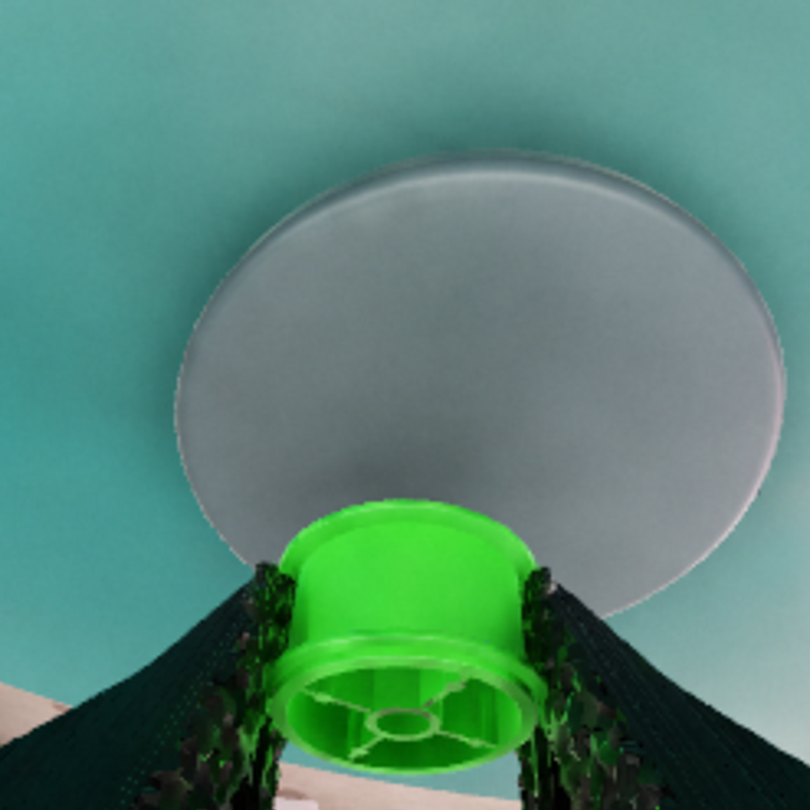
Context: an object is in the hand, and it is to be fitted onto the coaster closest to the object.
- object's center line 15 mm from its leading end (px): (405, 676)
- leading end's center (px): (408, 579)
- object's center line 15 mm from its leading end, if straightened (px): (406, 675)
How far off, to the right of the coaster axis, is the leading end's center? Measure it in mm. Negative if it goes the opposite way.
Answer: -12.0
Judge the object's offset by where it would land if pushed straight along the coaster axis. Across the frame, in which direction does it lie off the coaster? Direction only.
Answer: left
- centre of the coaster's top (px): (487, 477)
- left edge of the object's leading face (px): (282, 580)
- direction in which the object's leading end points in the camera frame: [0.07, -0.62, 0.78]
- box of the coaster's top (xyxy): [243, 254, 726, 620]
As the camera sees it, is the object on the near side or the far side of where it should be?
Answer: the near side
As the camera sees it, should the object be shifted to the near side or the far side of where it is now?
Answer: the far side
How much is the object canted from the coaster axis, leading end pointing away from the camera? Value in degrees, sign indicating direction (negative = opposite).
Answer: -1
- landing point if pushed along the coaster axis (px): (411, 457)
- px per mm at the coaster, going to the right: 6.2
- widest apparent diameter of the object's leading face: 256 px
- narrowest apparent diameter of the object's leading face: 156 px
